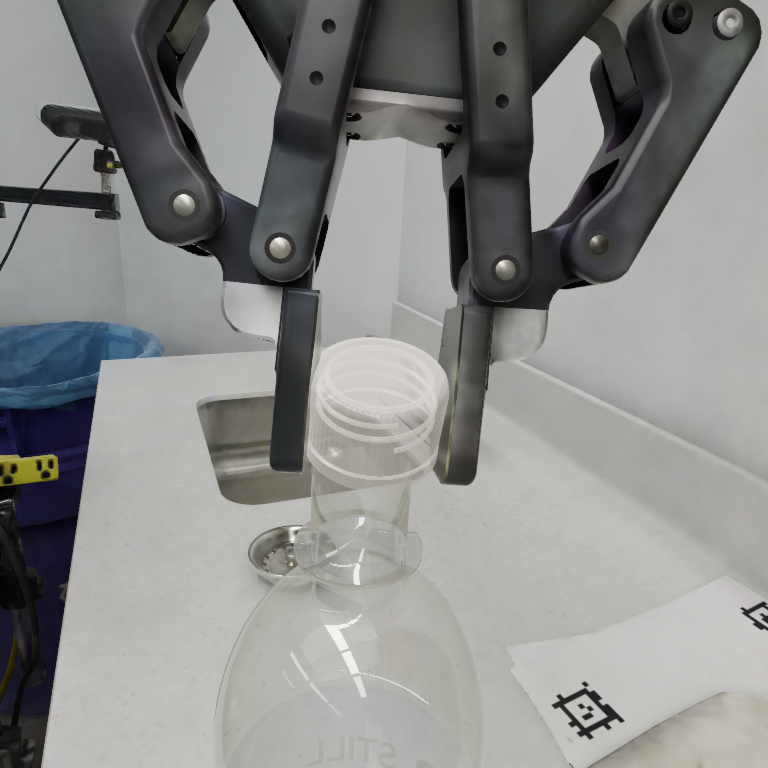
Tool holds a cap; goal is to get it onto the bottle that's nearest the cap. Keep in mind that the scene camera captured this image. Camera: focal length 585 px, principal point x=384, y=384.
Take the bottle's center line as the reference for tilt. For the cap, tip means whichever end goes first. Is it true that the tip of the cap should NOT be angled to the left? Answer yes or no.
yes
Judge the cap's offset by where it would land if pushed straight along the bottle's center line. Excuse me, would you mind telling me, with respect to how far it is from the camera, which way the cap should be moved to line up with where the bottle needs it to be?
Nearer the camera
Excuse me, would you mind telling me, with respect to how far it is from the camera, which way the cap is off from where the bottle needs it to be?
Too far from the camera
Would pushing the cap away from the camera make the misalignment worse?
Yes
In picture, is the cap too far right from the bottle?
Yes
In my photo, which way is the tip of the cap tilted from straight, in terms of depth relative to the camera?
Away from the camera
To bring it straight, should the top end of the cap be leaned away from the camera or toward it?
Lean it 17 degrees away from the camera.
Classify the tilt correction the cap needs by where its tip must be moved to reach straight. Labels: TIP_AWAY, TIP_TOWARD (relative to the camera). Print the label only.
TIP_TOWARD
